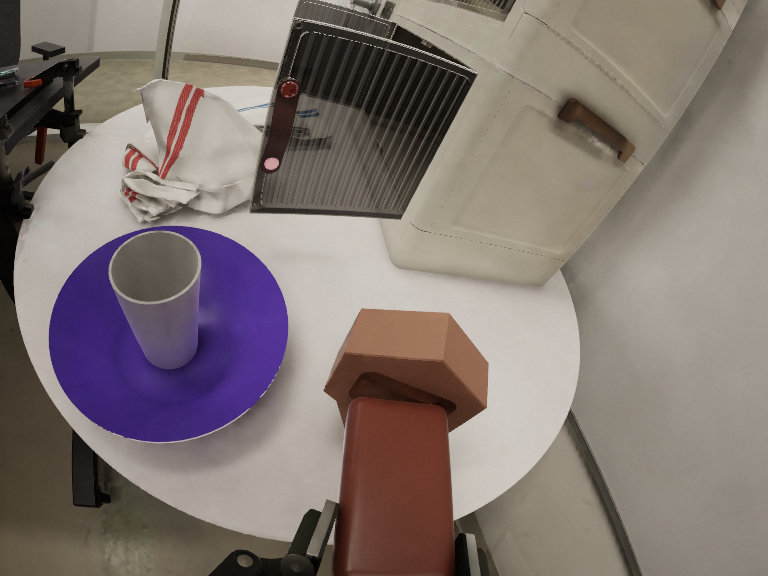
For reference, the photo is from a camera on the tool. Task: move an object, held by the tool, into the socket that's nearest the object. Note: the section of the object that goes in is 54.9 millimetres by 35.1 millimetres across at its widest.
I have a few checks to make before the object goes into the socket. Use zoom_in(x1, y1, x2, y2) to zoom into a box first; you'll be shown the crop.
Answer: zoom_in(210, 286, 500, 576)
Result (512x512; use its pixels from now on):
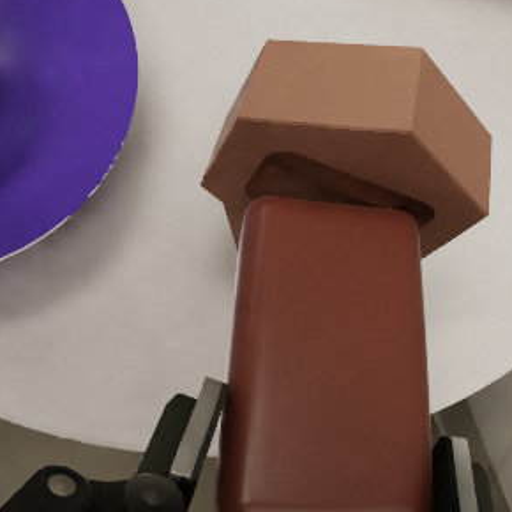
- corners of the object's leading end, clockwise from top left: (258, 190), (410, 206), (386, 244), (249, 230)
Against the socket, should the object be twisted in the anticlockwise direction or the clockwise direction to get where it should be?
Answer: clockwise
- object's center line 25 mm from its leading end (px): (325, 290)
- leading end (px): (327, 220)
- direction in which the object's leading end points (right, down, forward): [0.04, -0.66, 0.75]
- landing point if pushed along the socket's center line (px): (331, 201)
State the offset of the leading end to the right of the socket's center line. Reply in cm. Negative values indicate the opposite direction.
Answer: -0.22
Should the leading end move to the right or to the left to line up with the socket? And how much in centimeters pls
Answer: 0.22 cm right
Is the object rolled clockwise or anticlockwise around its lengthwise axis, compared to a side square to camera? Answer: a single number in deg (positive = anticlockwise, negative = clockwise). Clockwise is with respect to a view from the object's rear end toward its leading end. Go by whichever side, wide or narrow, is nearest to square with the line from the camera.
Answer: -10.7
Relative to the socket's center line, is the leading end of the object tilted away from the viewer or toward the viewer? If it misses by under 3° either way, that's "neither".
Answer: neither
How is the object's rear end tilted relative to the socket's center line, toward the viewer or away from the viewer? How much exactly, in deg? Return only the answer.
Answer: 1.2° toward
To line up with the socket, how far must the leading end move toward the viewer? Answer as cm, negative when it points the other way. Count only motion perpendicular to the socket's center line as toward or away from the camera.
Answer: -0.16
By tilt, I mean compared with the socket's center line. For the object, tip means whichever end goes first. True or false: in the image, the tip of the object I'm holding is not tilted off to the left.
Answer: False
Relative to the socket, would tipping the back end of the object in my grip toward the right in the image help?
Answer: No
